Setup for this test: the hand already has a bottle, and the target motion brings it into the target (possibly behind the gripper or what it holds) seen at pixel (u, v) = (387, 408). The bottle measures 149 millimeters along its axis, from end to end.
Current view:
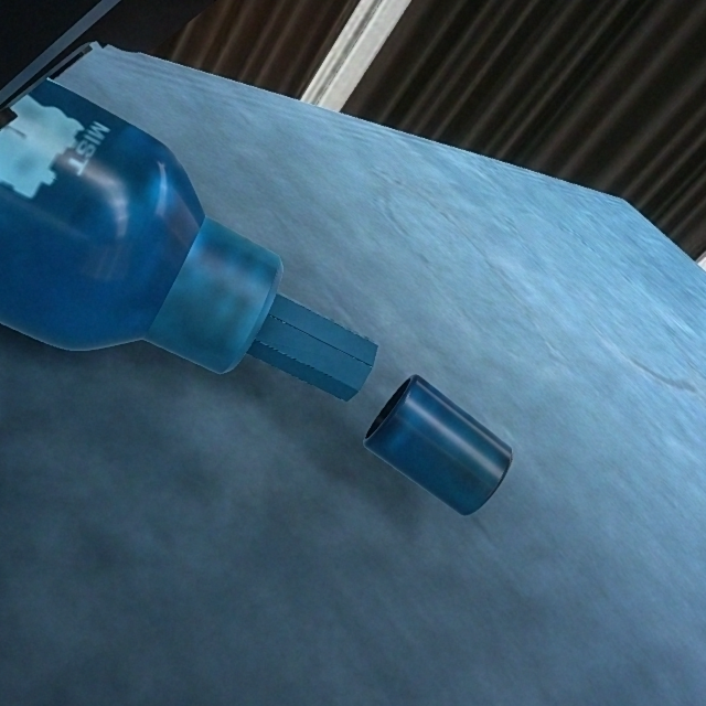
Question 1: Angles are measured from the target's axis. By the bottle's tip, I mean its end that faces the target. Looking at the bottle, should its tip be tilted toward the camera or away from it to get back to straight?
toward
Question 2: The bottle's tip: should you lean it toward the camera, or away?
toward
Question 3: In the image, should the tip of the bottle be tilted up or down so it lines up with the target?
down
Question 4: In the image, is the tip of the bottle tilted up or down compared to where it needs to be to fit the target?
up
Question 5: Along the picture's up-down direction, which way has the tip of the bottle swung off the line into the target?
Upward
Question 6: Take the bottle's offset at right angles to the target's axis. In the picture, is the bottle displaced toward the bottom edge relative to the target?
No
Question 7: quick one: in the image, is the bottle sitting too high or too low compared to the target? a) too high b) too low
a
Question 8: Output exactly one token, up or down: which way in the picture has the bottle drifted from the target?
up
